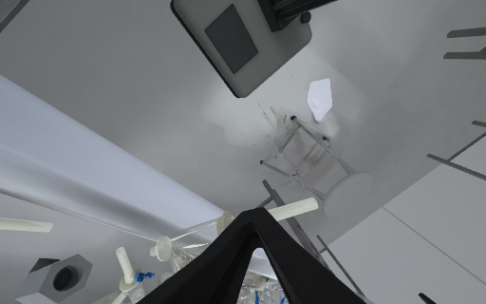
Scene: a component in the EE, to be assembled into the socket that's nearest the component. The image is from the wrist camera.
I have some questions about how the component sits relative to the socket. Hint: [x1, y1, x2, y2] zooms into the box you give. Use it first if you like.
[30, 74, 260, 304]
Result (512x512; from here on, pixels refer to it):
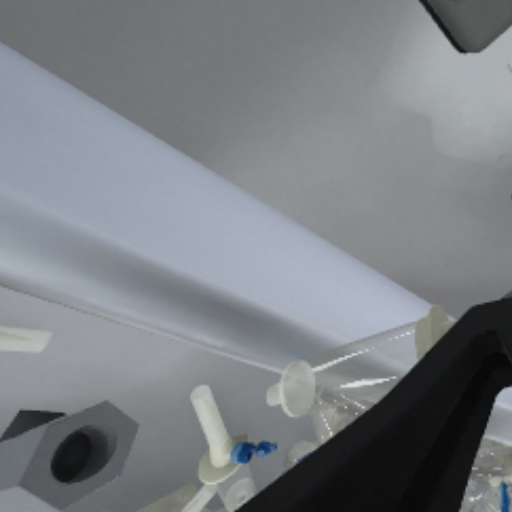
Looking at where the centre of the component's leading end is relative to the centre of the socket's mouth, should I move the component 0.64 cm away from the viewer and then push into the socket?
Not yet. That move goes the wrong way. Tilt the component's back end 14.4° toward the viewer, pivoting on its leading end. Move the component 0.64 cm toward the viewer. Then slide it straight in.
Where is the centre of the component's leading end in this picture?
[272, 395]
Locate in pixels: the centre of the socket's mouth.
[86, 451]
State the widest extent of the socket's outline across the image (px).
77 px
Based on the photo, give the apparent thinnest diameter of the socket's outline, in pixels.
47 px
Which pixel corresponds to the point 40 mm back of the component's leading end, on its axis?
[414, 352]
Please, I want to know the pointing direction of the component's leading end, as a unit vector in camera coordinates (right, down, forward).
[-0.94, 0.32, 0.08]
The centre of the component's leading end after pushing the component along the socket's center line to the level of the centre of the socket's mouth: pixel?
[112, 443]
